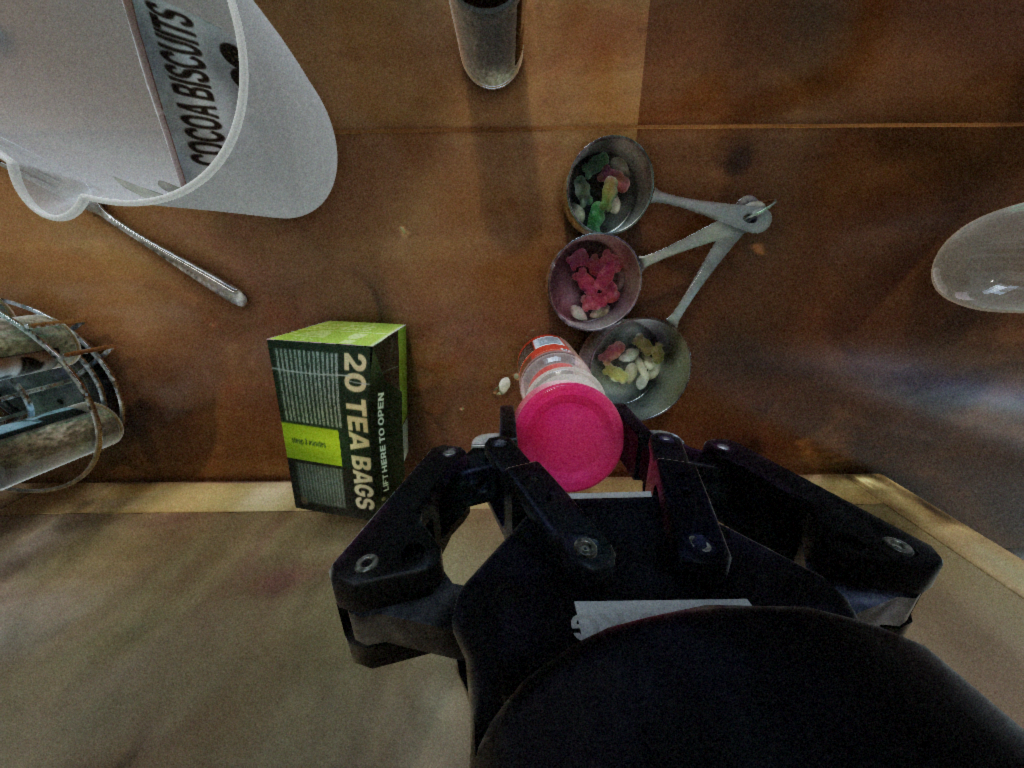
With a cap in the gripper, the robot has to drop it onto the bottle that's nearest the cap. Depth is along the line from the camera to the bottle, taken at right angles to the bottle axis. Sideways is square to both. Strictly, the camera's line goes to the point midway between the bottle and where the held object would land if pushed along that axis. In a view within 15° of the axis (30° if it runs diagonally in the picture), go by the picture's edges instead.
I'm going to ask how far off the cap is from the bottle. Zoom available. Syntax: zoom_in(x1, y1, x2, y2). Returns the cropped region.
zoom_in(440, 350, 630, 540)
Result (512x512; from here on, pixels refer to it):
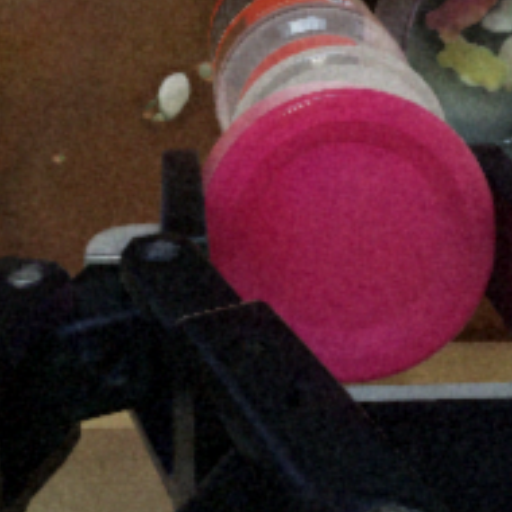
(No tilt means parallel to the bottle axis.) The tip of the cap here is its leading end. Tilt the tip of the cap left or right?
Right
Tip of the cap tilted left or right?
Left
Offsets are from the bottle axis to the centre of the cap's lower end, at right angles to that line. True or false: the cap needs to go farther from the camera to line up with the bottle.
True
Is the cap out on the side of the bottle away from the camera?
No
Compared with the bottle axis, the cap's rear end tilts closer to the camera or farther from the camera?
Closer
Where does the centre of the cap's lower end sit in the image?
[329, 216]
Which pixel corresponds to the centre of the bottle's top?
[339, 159]
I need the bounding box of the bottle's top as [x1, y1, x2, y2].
[233, 57, 446, 252]
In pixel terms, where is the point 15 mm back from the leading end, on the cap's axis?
[344, 233]
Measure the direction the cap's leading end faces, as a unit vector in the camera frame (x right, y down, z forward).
[-0.02, -0.05, 1.00]
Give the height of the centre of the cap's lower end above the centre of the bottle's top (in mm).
29.5
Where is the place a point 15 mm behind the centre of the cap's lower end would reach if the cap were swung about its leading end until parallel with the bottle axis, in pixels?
[343, 256]
